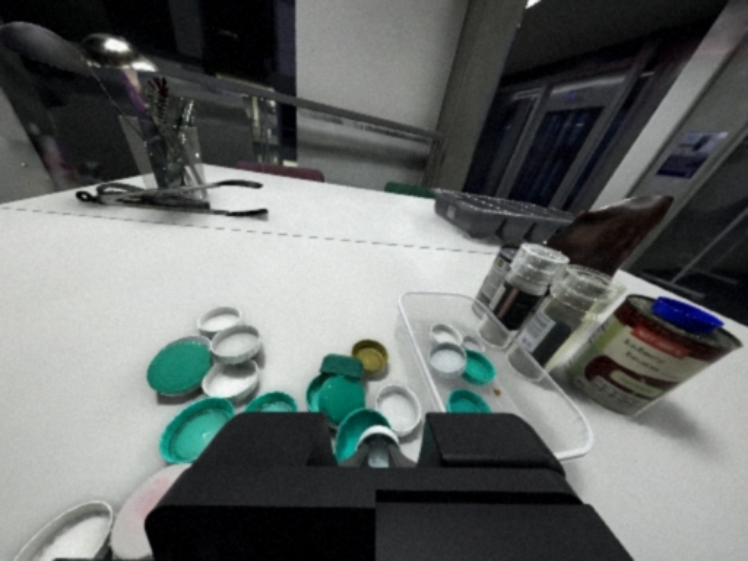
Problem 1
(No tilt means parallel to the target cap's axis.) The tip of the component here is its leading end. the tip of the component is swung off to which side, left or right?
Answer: right
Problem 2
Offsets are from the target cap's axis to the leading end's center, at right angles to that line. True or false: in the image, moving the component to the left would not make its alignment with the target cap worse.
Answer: True
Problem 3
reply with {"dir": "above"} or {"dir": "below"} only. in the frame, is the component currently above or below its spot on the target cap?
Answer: {"dir": "above"}
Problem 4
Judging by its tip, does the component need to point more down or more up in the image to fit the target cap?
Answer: down
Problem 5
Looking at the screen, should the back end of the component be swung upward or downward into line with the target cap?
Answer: upward
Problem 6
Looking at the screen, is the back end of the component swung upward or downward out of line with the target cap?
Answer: downward
